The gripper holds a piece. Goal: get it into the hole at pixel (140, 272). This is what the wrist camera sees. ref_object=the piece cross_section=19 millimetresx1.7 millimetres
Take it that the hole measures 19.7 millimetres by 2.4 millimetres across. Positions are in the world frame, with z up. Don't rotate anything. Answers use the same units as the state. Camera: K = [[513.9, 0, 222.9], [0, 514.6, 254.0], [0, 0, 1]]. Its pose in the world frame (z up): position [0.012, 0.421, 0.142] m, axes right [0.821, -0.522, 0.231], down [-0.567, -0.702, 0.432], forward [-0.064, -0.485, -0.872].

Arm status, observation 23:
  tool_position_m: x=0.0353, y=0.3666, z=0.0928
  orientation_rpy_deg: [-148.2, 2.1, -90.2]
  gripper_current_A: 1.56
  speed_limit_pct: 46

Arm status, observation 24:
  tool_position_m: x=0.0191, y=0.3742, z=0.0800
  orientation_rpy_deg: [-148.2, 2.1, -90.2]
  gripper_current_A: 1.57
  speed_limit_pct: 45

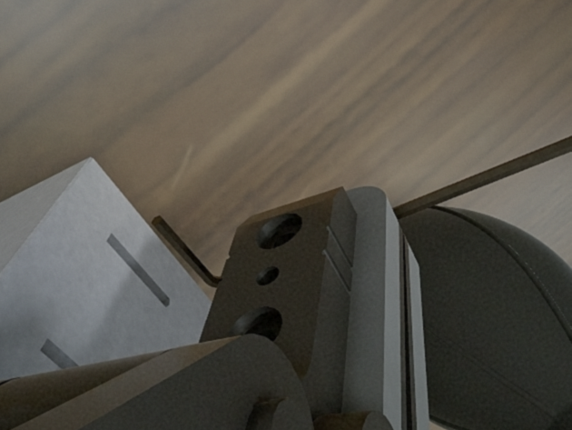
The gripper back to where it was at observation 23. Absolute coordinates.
x=0.0353, y=0.3666, z=0.0928
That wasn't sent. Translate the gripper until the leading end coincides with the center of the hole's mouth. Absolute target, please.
x=0.0085, y=0.3686, z=0.0635
